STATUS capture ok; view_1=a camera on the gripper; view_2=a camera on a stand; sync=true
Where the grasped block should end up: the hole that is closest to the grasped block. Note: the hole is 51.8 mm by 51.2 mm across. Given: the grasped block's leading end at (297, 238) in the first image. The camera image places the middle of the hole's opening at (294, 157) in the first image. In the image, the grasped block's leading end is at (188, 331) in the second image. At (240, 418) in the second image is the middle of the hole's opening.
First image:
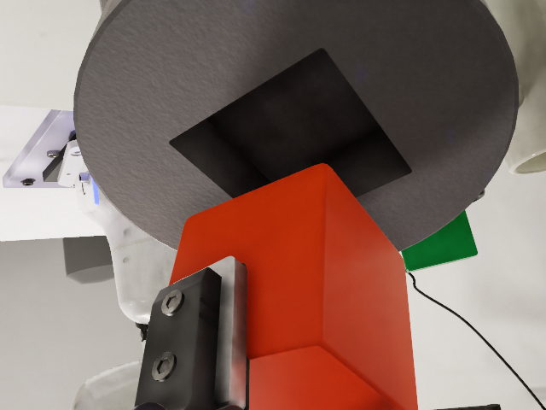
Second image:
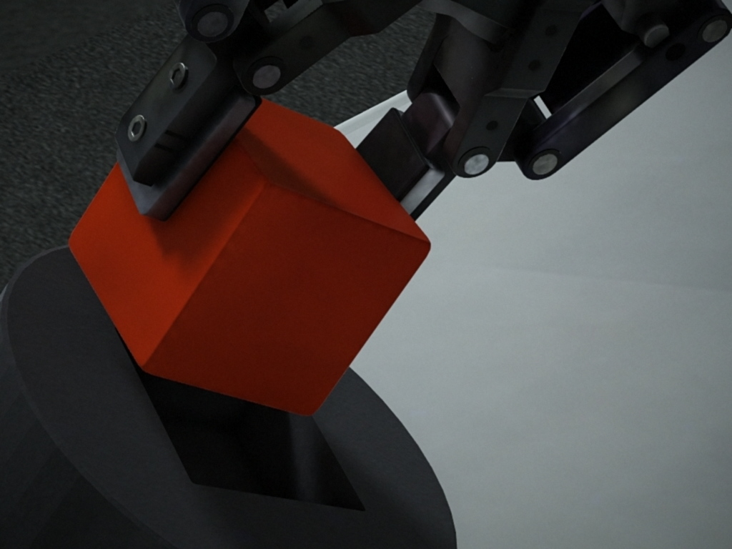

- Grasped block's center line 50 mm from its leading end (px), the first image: (286, 403)
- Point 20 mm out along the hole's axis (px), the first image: (296, 209)
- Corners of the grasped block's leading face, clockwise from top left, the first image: (184, 217), (325, 158), (405, 258), (276, 294)
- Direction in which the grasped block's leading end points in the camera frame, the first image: [0.08, -0.76, 0.65]
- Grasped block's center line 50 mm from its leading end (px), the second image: (307, 155)
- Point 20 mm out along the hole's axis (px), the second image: (287, 356)
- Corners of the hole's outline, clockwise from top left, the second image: (113, 325), (281, 363), (366, 511), (192, 483)
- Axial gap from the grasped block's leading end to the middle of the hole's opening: 13 mm
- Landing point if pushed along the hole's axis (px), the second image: (159, 371)
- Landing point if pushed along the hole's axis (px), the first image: (295, 207)
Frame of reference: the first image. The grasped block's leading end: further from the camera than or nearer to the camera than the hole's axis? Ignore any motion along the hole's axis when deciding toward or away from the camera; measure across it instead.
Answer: Further
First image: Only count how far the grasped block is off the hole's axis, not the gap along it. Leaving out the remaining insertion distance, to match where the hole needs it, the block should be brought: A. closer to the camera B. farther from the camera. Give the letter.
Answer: A
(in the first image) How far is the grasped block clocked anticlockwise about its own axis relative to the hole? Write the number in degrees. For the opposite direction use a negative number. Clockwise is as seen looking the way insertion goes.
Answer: -1.4
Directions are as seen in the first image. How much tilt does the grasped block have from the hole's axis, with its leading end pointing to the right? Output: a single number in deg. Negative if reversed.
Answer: 5.3
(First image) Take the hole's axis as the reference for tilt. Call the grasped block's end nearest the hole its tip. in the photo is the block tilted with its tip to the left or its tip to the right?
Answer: right
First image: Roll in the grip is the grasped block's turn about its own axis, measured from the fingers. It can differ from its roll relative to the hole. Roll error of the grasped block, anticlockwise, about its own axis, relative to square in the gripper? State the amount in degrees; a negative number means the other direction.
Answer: 0.2
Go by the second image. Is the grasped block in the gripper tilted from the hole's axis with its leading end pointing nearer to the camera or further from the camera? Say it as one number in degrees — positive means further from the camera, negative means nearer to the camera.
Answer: -5.1
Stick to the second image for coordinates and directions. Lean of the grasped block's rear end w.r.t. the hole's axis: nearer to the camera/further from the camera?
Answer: Further
